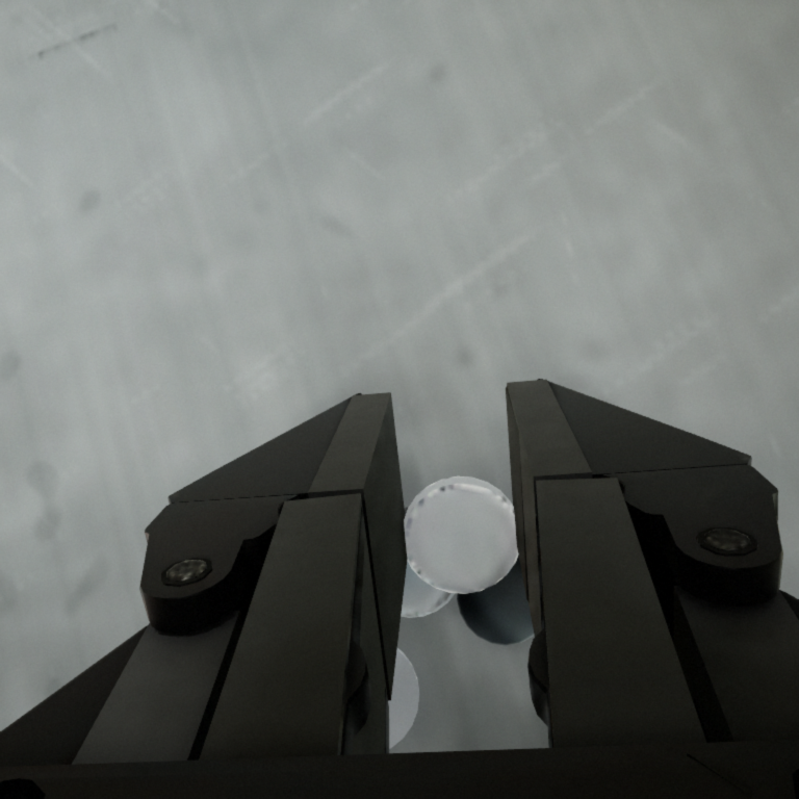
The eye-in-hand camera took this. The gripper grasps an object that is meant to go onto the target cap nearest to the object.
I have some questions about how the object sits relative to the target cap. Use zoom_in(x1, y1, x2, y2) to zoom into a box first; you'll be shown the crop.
zoom_in(220, 300, 640, 720)
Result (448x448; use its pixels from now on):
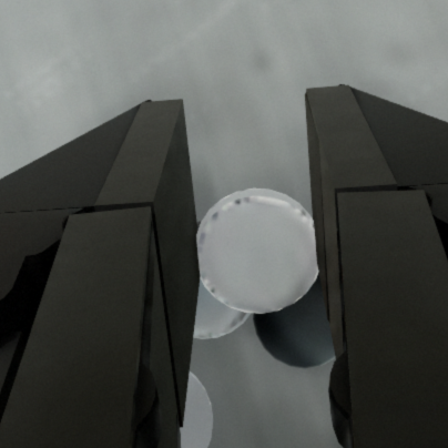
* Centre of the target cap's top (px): [201, 279]
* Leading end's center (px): [257, 248]
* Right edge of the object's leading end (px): [320, 246]
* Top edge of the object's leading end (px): [257, 187]
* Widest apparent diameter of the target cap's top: 120 px
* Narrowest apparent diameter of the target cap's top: 114 px
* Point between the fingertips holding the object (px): [251, 182]
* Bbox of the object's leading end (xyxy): [194, 187, 320, 308]
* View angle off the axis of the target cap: 8.9°
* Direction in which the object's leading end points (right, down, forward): [0.04, -0.17, 0.99]
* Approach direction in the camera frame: [0.15, 0.16, 0.98]
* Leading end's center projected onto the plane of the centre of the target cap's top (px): [261, 247]
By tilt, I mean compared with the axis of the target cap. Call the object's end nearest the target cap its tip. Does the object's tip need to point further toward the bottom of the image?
Yes
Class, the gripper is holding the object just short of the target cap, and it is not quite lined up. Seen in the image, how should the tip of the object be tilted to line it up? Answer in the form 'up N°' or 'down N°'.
down 18.7°
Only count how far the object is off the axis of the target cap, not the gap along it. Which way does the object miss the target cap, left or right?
right
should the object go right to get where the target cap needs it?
no
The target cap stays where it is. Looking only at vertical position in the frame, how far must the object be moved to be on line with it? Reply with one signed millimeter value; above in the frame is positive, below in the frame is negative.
-5 mm
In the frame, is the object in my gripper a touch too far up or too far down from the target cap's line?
up
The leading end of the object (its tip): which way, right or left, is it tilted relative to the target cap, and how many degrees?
Left, 6.1°
